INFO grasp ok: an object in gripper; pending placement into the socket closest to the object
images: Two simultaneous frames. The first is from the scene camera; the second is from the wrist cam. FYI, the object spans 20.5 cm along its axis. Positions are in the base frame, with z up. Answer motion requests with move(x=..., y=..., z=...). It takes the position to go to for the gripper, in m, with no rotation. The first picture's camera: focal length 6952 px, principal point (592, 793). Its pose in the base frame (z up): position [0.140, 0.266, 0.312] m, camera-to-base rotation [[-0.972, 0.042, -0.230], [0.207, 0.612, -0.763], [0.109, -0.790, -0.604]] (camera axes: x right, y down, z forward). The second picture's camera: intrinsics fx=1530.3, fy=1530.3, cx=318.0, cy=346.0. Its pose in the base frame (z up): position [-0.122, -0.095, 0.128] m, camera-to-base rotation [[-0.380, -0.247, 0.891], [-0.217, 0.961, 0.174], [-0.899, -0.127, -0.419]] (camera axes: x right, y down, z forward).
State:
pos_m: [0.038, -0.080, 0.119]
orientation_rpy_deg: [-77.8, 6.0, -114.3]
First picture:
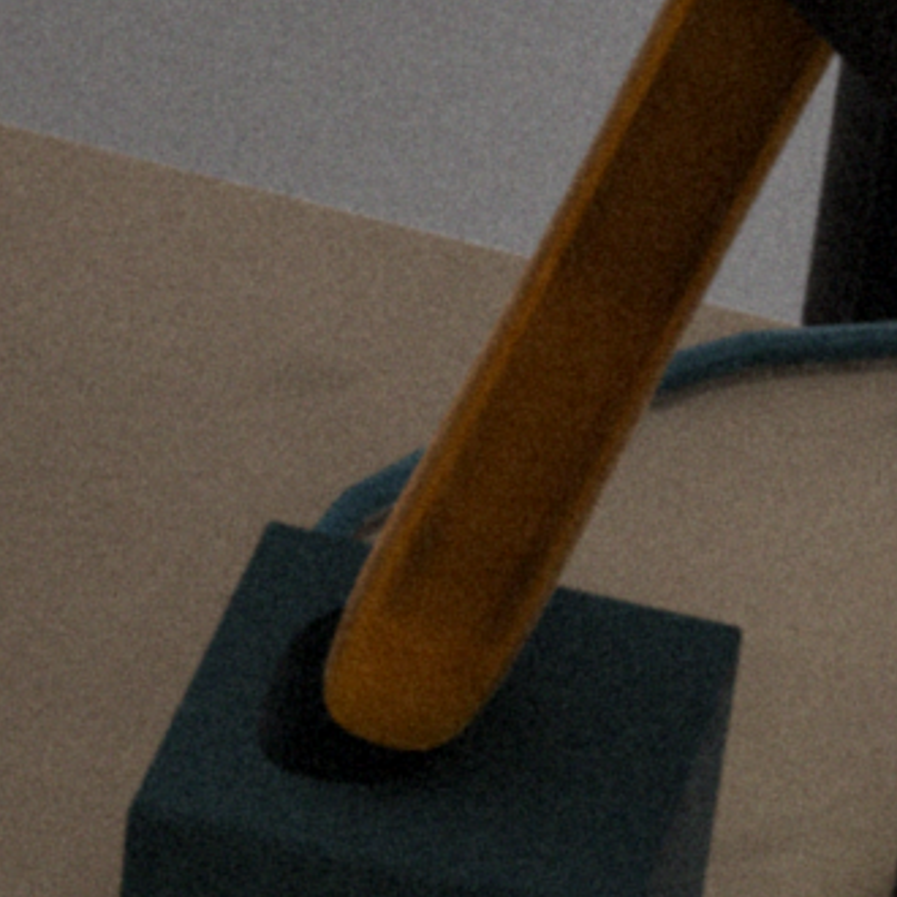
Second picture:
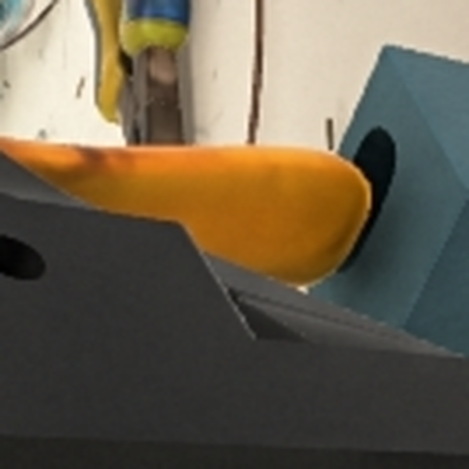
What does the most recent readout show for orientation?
[-77.8, 6.0, -114.3]
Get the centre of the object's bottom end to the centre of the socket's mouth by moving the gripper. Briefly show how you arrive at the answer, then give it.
Now at [0.038, -0.080, 0.119]
Move by [0.001, -0.003, -0.001]
x: 0.038 + 0.001 = 0.039
y: -0.080 - 0.003 = -0.083
z: 0.119 - 0.001 = 0.118
Answer: move(x=0.039, y=-0.083, z=0.118)
